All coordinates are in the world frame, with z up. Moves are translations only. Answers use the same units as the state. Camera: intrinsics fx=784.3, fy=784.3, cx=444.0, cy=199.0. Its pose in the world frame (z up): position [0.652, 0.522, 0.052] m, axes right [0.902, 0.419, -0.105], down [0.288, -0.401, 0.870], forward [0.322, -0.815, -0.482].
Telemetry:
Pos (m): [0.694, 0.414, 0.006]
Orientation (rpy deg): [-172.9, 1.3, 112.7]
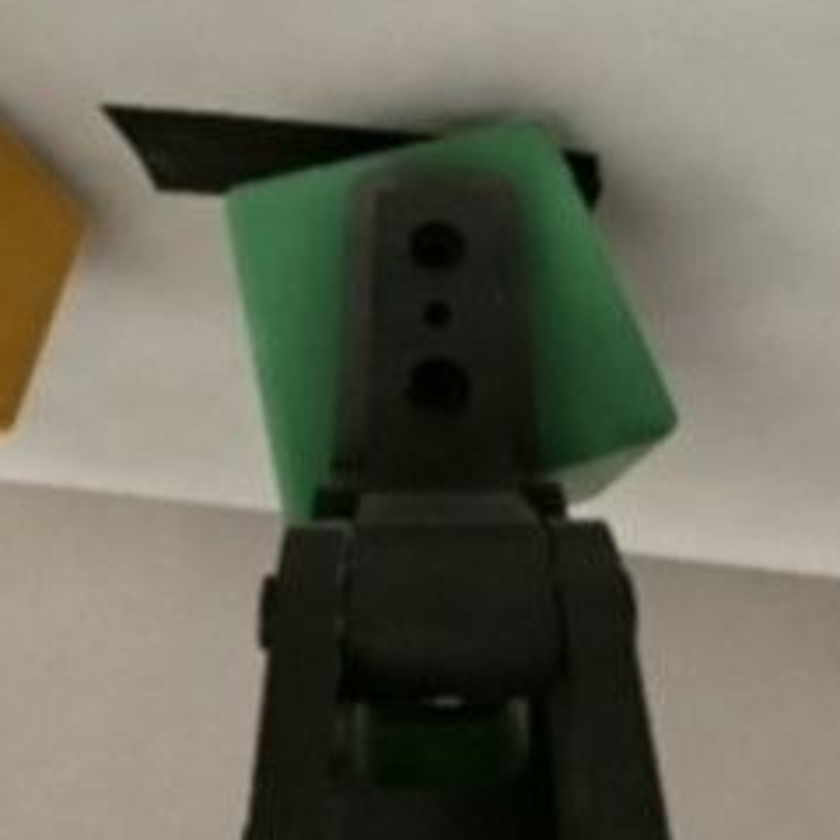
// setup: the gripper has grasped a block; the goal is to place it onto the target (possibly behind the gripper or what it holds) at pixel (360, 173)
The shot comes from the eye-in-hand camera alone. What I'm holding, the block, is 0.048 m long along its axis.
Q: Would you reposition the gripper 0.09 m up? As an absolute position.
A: [0.694, 0.414, 0.096]
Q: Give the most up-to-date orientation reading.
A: [-172.9, 1.3, 112.7]
